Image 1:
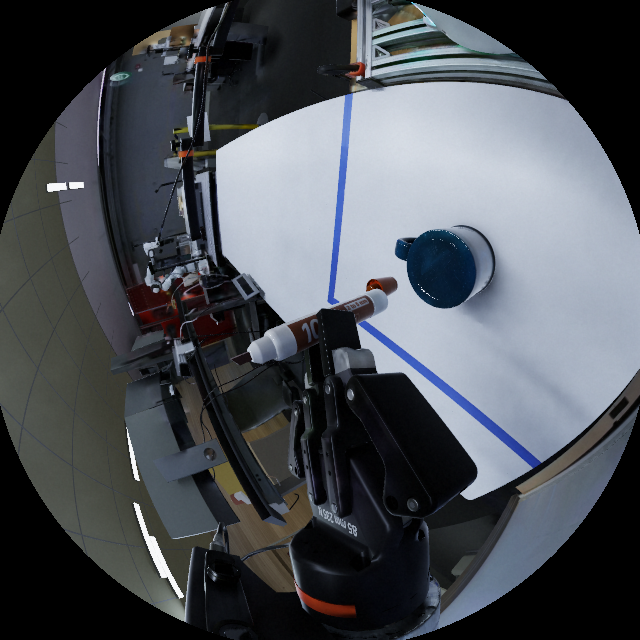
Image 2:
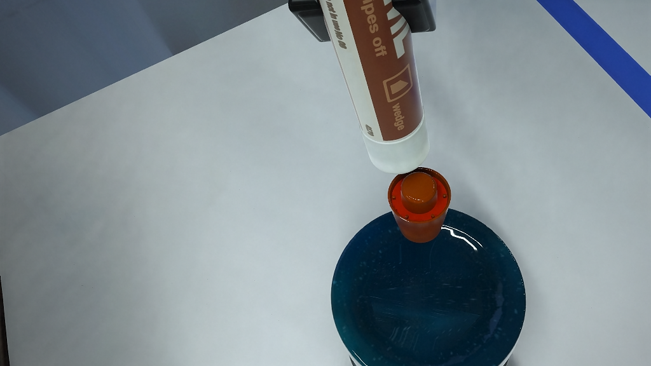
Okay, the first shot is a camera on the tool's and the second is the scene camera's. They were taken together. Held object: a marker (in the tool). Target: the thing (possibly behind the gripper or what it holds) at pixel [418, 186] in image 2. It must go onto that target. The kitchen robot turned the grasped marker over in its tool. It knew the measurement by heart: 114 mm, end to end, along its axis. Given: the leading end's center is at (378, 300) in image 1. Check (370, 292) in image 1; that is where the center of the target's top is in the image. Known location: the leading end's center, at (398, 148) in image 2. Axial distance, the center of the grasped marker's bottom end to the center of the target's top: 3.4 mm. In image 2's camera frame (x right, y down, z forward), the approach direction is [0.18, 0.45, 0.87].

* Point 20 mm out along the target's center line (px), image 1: (351, 298)
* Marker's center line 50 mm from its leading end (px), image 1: (330, 321)
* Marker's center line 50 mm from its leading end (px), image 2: (368, 24)
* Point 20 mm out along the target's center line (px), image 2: (417, 151)
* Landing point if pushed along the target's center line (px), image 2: (399, 154)
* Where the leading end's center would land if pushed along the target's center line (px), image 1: (381, 299)

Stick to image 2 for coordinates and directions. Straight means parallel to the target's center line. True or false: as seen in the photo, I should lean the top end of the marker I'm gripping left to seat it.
False

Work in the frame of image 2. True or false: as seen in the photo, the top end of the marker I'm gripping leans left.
True

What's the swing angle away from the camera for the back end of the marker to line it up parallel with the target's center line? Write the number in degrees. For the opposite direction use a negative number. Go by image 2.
-3

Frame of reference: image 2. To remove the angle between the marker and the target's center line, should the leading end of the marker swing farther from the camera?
Yes

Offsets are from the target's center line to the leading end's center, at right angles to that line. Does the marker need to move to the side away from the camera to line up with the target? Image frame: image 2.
No

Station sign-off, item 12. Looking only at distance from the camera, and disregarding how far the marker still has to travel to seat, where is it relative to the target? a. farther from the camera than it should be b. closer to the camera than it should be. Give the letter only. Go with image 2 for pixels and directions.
a

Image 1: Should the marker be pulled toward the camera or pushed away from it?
pushed
